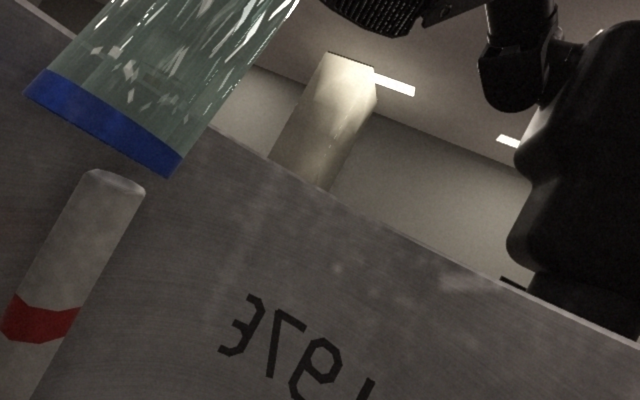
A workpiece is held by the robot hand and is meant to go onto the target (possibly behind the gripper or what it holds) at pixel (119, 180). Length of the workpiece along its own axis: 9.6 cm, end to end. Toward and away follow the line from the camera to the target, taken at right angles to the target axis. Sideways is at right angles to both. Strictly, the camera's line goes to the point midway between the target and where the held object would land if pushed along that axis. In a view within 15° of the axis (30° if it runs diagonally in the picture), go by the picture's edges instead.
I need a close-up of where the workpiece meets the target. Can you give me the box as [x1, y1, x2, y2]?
[0, 0, 340, 340]
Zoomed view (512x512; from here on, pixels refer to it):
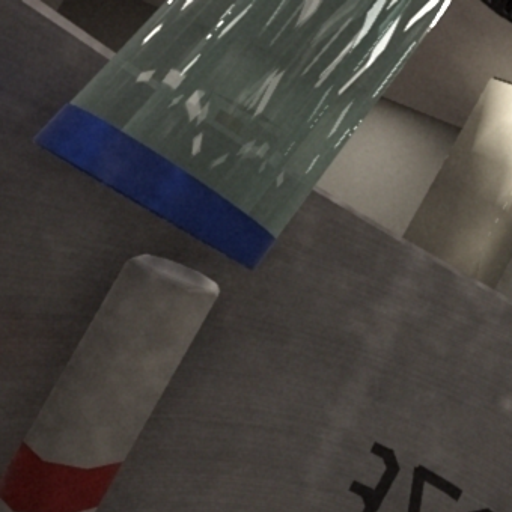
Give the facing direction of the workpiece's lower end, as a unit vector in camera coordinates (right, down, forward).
[-0.49, 0.84, -0.21]
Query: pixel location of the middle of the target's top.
[180, 271]
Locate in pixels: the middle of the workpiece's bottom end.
[157, 215]
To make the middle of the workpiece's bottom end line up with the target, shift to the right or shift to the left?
Right
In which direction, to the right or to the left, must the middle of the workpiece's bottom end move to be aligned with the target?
Right
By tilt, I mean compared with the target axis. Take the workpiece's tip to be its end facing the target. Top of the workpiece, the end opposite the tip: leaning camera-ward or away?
Away
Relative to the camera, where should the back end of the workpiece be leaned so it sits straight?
Toward the camera
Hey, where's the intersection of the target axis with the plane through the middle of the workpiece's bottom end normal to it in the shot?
[202, 233]
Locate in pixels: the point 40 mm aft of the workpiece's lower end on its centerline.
[320, 18]
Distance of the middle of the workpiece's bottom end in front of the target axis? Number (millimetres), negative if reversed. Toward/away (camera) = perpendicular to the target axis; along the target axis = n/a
+2.9
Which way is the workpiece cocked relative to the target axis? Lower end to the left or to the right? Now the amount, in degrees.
Left, 7°
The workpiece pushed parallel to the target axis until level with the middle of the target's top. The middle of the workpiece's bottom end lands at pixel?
[133, 257]
